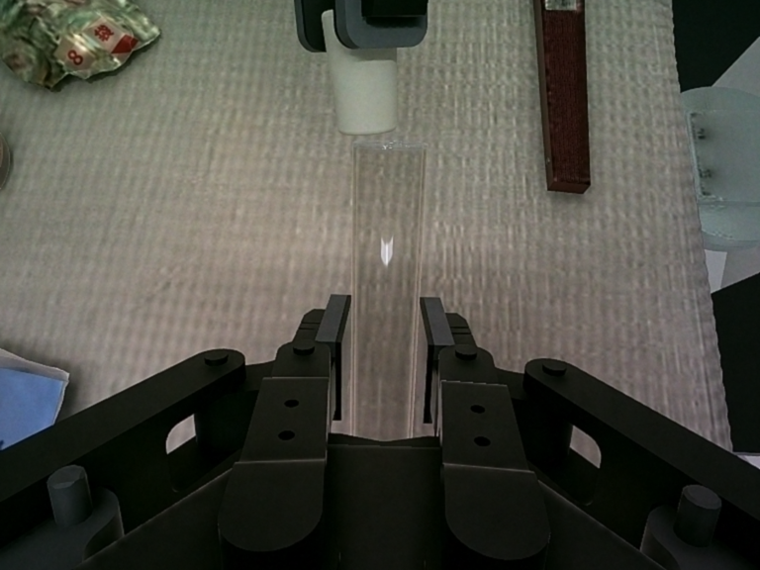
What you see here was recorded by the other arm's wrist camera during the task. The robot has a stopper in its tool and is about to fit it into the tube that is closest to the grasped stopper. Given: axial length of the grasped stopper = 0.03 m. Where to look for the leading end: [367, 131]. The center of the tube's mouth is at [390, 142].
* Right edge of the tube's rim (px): [423, 143]
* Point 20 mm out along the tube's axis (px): [392, 60]
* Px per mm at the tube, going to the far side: 0.3
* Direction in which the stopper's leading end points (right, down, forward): [0.06, 0.91, 0.41]
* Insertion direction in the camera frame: [-0.03, 0.94, 0.33]
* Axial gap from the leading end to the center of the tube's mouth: 2.3 mm
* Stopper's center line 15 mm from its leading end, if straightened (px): [368, 73]

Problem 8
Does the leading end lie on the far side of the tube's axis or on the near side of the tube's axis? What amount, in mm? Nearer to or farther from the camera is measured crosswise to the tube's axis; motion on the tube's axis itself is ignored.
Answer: Hard to tell from this view: probably between 3.0 mm to the far side and 19.0 mm to the far side. A closer look or another angle would help.

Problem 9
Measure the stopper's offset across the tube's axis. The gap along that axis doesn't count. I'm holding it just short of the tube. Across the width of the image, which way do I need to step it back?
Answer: To the right.

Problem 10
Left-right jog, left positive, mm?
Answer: -6.2 mm

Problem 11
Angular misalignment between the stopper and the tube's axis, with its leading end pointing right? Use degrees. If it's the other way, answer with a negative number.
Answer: 5.2

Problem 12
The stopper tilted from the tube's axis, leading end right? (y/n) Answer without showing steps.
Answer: Yes

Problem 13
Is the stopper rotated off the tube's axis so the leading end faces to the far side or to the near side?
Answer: Far side

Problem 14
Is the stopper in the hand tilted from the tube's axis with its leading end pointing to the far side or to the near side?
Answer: Far side
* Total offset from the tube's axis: 9.3 mm
